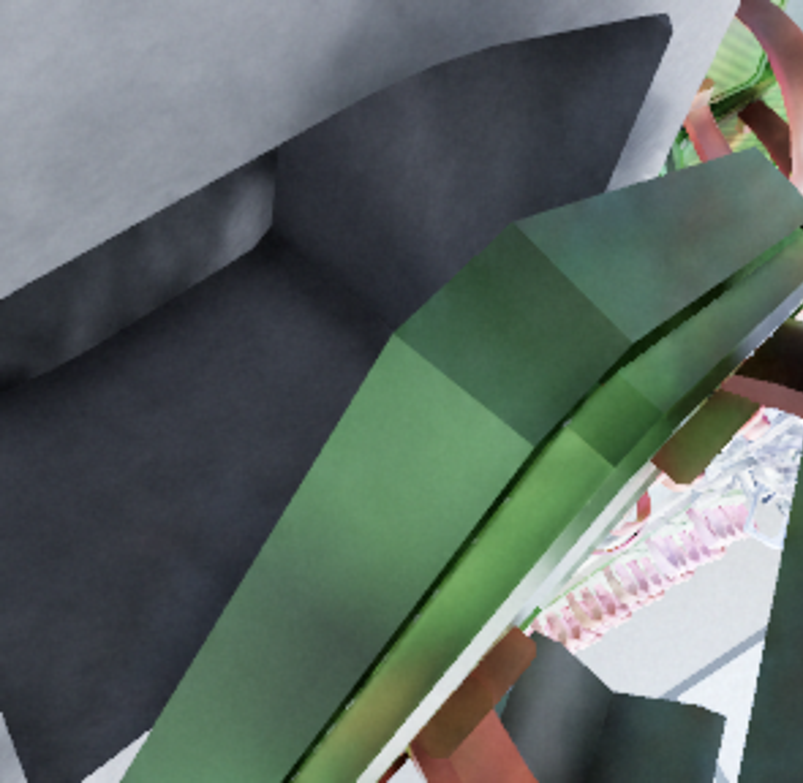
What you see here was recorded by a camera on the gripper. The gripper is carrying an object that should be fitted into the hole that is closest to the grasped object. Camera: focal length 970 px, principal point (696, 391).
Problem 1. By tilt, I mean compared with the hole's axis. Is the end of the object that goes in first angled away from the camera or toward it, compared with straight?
toward
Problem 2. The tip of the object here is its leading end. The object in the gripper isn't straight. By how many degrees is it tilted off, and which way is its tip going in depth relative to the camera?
4°, tip toward the camera
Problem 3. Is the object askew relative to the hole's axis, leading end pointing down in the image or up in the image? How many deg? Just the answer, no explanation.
Up, 1 deg
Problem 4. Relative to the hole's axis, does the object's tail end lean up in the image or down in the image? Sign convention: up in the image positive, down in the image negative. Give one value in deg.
-1
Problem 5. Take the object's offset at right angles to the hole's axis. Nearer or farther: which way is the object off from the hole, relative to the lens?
Farther
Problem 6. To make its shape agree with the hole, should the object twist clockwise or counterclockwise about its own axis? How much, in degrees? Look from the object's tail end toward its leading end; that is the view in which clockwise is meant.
Counterclockwise, 20 deg
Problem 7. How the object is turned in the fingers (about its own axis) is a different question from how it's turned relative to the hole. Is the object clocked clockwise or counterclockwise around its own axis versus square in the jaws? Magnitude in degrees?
Clockwise, 19 deg
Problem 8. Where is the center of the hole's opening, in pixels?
(354, 419)
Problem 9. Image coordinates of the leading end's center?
(459, 453)
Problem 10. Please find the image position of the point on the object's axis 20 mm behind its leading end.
(701, 669)
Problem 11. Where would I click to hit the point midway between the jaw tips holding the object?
(774, 521)
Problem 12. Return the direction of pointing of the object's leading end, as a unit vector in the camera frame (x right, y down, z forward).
[-0.75, -0.66, 0.04]
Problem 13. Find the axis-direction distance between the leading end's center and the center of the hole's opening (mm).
5.6 mm
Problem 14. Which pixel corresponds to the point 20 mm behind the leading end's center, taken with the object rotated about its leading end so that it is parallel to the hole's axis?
(706, 666)
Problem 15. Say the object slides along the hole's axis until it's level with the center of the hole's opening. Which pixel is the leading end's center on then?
(393, 396)
